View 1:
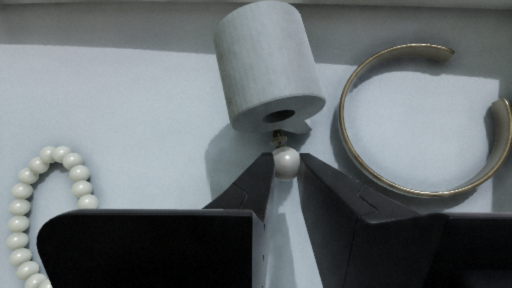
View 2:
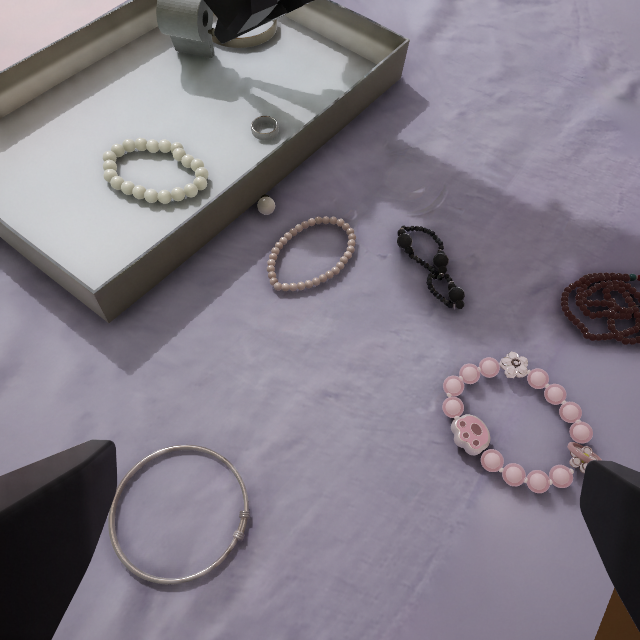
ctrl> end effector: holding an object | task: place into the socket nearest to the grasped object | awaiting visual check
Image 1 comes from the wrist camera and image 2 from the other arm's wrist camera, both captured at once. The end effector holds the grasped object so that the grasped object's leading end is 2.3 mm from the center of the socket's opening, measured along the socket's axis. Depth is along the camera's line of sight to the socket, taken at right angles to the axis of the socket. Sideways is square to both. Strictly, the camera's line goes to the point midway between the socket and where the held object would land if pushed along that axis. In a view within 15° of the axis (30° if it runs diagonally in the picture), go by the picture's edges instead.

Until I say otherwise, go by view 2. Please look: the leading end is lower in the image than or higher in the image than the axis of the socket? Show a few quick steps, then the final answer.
Leading end at [208, 31], socket at [205, 18]
Gap along the axis ≈ 2.3 mm
Pushed straight in, it lands at [205, 31]
Its miss has a component of 12.4 px down in the image
Scale that way ≈ 1.32 px/mm
Offset = 12.4 / 1.32 = 9.4 mm
Answer: Lower
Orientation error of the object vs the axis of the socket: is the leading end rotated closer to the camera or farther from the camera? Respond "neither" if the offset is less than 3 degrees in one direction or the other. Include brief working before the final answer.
If it were straight, the object would be seen about 69° from end-on
It's seen about 68° from end-on
Its back end leans 69 - 68 = 1° closer to the camera, so its leading end points farther from the camera
Answer: neither
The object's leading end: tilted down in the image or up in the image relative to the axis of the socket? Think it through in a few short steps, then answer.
Leading end at [208, 31]
10 mm back along its center line: [219, 32]
If it were straight, that would be at [219, 33]
The difference has a component of 1.0 px up in the image
At about 1.31 px/mm, that's 1.0 / 1.31 = 0.8 mm
Its back end leans asin(0.8 / 10) = 5° that way, so its leading end points down in the image
Answer: Down
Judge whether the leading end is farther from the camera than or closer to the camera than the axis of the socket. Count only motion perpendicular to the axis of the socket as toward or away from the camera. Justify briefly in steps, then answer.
View 2: leading end at [208, 31], socket at [205, 18]
View 1: leading end at [276, 130], socket at [278, 116]
Let g be the gap along the axis, d the offset away from view 2's camera, and s the offset downward in view 2
s ≈ 9.4 mm
In view 2 it looks 3.0 mm out along the axis: 0.93 g + 0.36 d = 3.0
In view 1 it looks -2.2 mm across the axis (right is positive): 0.88 d - 0.47 s = -2.2
Solving: g = 2.3 mm, d = 2.5 mm
Answer: Farther
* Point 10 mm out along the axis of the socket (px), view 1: [284, 142]
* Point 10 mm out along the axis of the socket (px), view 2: [216, 20]
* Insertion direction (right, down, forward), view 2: [-0.97, -0.23, 0.10]
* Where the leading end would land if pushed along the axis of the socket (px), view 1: [274, 124]
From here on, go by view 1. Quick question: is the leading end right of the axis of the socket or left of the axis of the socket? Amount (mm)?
2.1 mm left
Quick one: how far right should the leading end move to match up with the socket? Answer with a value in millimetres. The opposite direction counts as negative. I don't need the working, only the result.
2.1
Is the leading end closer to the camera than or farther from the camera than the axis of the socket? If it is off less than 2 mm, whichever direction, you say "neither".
Farther
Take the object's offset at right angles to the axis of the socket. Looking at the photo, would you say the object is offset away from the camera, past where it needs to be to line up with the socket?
Yes
